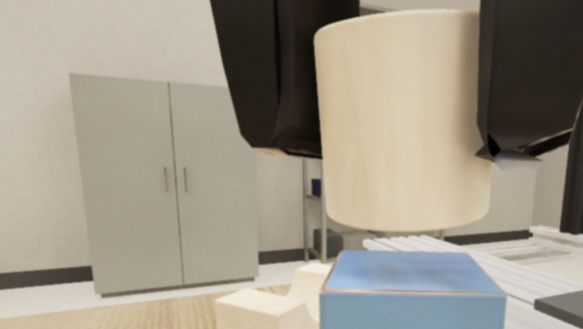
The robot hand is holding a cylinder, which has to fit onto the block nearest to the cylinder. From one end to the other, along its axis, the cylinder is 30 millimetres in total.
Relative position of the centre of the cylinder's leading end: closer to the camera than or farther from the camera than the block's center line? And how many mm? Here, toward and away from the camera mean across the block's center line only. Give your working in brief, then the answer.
Bottom at (406, 208), block at (407, 267)
Gap along the axis ≈ 11.2 mm
Pushed straight on, it lands at (404, 267)
Its miss has a component of 0.3 px closer to the camera
Scale that way ≈ 1.36 px/mm
Offset = 0.3 / 1.36 = 0.2 mm
So: Closer, 0.2 mm

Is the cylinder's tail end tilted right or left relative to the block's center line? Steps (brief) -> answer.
Bottom at (406, 208)
30 mm back along its center line: (404, 28)
If it were straight, that would be at (412, 33)
The difference has a component of 8.2 px left
At about 6.05 px/mm, that's 8.2 / 6.05 = 1.4 mm
Its tail end leans asin(1.4 / 30) = 3° that way, so its bottom points right
So: Left

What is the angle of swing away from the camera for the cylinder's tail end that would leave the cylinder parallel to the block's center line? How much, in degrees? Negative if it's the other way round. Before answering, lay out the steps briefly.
Bottom at (406, 208)
30 mm back along its center line: (404, 28)
If it were straight, that would be at (412, 33)
The difference has a component of 7.5 px closer to the camera
At about 1.89 px/mm, that's 7.5 / 1.89 = 4.0 mm
Its tail end leans asin(4.0 / 30) = 8° that way, so its bottom points farther from the camera
So: 8

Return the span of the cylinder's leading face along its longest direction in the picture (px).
161 px

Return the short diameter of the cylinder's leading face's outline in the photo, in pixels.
41 px

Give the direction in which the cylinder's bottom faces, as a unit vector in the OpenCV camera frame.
[0.04, 0.95, 0.32]

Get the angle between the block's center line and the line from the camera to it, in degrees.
75°
